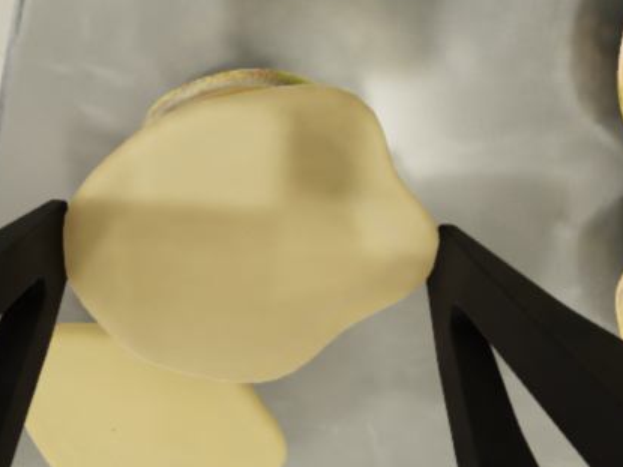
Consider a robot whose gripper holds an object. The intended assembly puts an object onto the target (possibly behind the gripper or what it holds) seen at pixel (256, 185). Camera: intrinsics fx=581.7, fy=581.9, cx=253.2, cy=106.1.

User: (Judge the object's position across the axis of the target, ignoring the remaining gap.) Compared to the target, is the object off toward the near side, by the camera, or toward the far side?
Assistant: Toward the far side, 1.3 mm.
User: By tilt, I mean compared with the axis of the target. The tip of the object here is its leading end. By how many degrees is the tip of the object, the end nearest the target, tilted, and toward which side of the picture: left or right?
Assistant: 11° to the left
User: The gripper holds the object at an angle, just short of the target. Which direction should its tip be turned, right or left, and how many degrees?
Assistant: Right, 11 degrees
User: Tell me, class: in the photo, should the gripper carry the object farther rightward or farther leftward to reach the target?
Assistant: It should carry it farther leftward.
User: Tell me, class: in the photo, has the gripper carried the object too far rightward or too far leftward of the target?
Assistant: It has carried it too far rightward.
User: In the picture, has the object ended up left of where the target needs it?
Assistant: No
